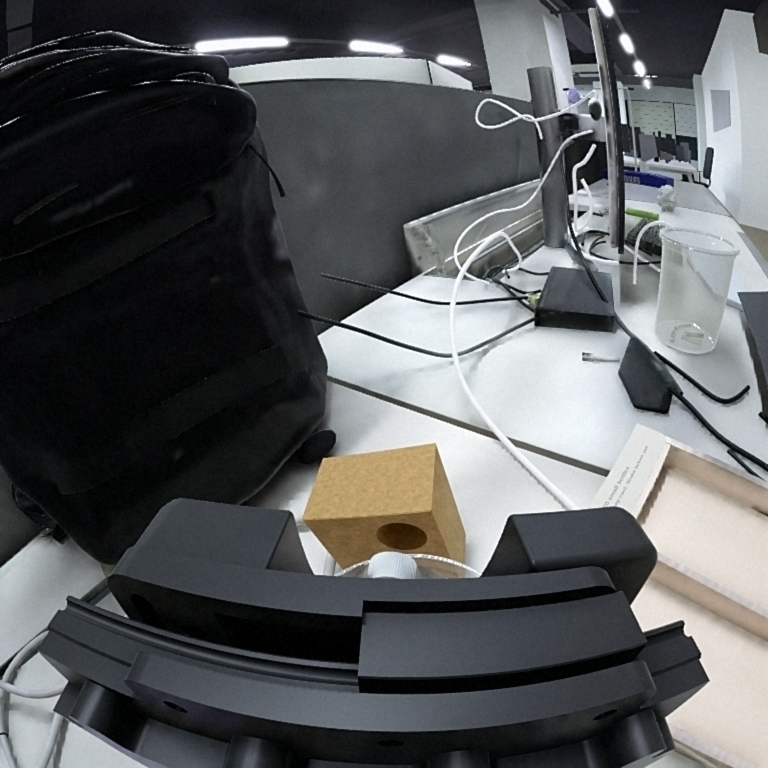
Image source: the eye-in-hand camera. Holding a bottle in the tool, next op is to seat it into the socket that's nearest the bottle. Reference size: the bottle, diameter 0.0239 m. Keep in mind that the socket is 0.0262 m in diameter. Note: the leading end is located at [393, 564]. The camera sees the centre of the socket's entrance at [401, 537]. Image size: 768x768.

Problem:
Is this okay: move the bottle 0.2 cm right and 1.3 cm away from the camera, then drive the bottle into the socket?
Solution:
Not yet. Swing the bottle's back end 6° away from the camera, pivoting on its leading end. Then make that move, and slide it straight in.
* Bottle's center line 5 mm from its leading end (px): [392, 573]
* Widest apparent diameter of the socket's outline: 51 px
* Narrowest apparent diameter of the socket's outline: 27 px
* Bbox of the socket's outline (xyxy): [376, 522, 427, 550]
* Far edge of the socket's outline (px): [399, 549]
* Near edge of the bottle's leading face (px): [395, 550]
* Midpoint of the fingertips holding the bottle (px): [389, 573]
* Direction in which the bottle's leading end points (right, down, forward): [0.12, -0.48, 0.87]
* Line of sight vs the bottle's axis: 56°
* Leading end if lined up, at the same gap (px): [395, 577]
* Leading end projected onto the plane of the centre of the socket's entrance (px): [399, 522]
